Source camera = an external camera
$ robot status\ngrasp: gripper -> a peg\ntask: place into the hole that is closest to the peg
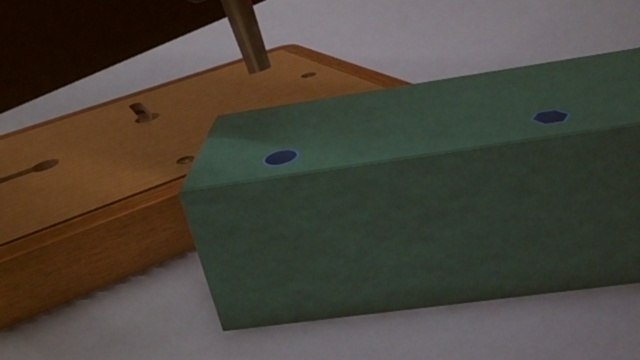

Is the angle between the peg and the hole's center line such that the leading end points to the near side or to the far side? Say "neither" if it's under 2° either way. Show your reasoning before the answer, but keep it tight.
Leading end at [260, 70]
10 mm back along its center line: [244, 25]
If it were straight, that would be at [249, 24]
The difference has a component of 1.9 px to the far side
At about 1.0 px/mm, that's 1.9 / 1.0 = 1.9 mm
Its top leans asin(1.9 / 10) = 11° that way, so its leading end points to the near side
So: Near side
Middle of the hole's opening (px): [280, 157]
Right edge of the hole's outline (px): [296, 153]
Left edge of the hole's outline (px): [264, 161]
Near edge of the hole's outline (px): [282, 164]
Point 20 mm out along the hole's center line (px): [261, 74]
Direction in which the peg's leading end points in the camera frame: [0.30, 0.91, 0.27]
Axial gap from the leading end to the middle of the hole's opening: 20.9 mm
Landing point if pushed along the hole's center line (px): [280, 156]
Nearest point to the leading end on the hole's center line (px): [260, 71]
